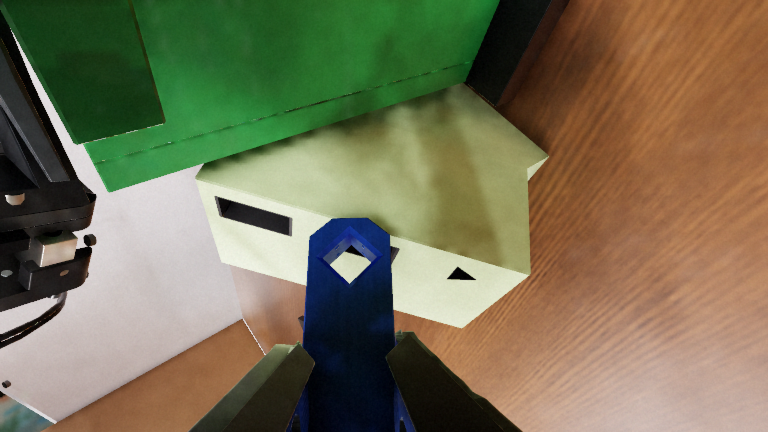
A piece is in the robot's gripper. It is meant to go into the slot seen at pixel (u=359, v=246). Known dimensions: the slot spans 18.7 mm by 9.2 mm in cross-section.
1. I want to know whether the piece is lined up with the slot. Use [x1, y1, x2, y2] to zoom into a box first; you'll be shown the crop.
[130, 22, 540, 432]
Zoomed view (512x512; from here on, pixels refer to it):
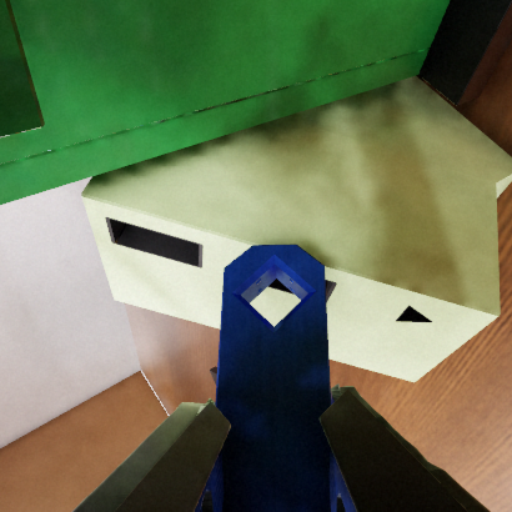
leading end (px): (275, 254)
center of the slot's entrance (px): (286, 280)
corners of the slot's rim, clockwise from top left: (246, 257), (333, 282), (323, 301), (242, 279)
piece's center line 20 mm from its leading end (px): (275, 358)
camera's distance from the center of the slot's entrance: 10.3 cm
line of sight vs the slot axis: 60°
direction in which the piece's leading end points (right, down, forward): [-0.04, -0.88, 0.48]
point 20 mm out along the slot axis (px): (262, 368)
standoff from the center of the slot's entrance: 2.2 mm
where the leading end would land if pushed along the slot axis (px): (278, 245)
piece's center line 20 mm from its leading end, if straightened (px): (246, 351)
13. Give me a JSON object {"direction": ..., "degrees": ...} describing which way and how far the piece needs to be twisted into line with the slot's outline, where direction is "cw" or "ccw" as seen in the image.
{"direction": "cw", "degrees": 10}
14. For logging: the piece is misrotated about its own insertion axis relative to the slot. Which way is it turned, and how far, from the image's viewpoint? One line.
counterclockwise 10 degrees
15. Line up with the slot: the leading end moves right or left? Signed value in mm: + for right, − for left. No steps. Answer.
3.5
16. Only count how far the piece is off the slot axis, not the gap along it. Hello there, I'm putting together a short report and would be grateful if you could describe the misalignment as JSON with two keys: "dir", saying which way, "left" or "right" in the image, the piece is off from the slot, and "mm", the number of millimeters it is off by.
{"dir": "left", "mm": 3.5}
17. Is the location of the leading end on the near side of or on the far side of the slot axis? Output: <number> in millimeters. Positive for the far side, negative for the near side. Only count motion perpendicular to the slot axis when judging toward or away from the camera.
-12.5
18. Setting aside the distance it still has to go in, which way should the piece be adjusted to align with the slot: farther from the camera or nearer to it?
Farther
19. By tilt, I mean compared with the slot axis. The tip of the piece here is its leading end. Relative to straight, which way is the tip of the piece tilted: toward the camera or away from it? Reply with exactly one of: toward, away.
toward
